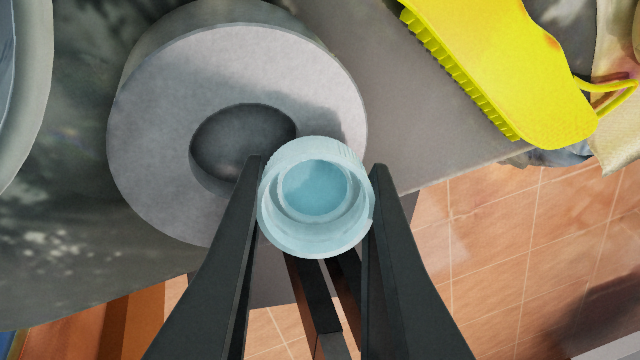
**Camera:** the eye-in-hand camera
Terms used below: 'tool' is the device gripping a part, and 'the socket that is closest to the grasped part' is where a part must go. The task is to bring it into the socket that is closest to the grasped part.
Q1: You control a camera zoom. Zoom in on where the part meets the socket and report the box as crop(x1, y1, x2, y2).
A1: crop(110, 0, 470, 360)
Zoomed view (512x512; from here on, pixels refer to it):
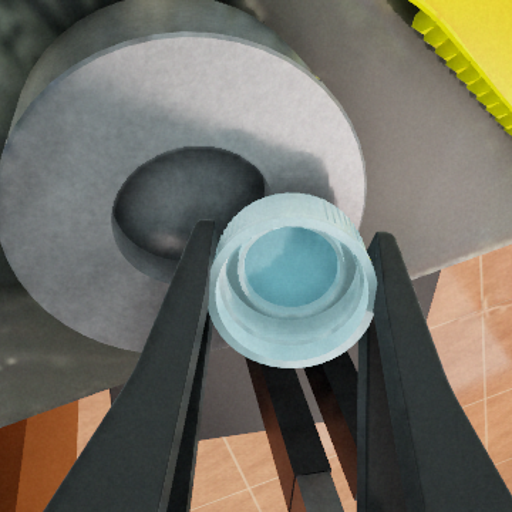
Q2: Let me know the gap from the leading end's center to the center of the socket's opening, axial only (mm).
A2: 6 mm
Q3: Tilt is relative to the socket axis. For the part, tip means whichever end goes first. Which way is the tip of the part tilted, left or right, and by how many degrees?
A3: Right, 11 degrees
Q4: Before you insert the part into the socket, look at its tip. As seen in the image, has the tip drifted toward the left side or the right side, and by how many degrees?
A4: The right side, 11 degrees
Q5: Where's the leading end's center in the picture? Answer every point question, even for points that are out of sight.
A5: [290, 260]
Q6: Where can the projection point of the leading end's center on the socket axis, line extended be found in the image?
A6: [200, 236]
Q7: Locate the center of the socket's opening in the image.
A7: [196, 221]
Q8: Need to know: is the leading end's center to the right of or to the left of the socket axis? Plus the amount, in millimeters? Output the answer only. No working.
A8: Right, 15 mm
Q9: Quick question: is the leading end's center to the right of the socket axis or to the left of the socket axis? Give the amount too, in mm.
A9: Right, 15 mm
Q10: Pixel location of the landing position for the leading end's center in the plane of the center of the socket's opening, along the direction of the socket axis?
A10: [284, 244]
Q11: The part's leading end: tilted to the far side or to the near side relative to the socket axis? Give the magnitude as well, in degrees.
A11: Far side, 13 deg
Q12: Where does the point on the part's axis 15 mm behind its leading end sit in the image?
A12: [292, 294]
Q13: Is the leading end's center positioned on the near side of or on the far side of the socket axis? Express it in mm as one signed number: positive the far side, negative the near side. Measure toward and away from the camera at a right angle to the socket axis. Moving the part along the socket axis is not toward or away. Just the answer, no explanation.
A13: 13
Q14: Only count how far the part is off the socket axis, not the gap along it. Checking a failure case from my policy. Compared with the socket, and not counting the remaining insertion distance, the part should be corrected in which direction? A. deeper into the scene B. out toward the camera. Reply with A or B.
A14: B
